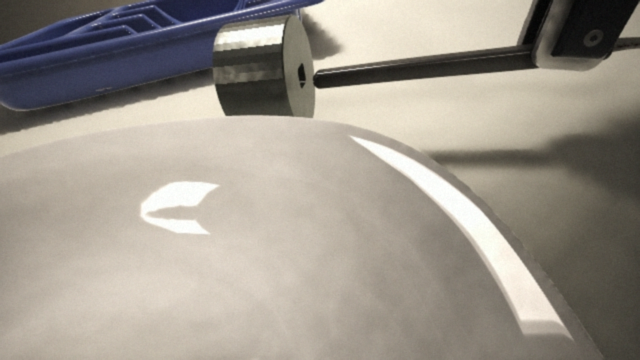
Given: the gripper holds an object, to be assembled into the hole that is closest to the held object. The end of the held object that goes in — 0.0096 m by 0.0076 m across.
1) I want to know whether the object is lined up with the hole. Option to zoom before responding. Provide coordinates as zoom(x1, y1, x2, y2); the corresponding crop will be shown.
zoom(270, 30, 390, 150)
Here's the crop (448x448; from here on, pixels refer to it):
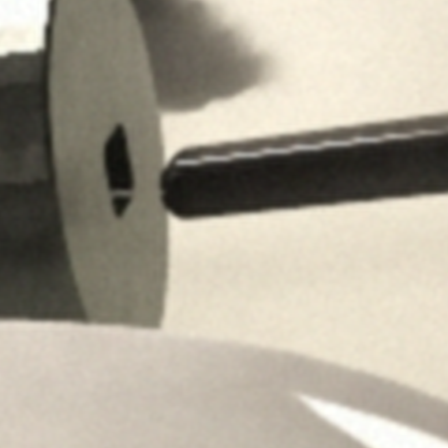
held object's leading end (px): [164, 185]
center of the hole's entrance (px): [119, 170]
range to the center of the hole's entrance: 15.2 cm
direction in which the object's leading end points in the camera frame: [-0.97, 0.02, 0.23]
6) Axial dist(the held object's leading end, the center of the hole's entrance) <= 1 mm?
no
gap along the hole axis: 6 mm
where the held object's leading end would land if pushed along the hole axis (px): [114, 190]
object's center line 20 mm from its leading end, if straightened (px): [327, 170]
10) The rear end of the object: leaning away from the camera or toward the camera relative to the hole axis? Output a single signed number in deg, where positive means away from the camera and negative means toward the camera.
1
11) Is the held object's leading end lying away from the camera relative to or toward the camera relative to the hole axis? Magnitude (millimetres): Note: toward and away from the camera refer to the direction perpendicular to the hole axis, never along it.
3 mm toward
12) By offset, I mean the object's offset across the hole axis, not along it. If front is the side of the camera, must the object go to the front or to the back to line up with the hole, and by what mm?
To the back, 3 mm.
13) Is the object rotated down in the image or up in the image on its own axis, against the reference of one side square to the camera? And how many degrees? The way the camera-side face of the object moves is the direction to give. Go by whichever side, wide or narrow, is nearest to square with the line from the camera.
14° down
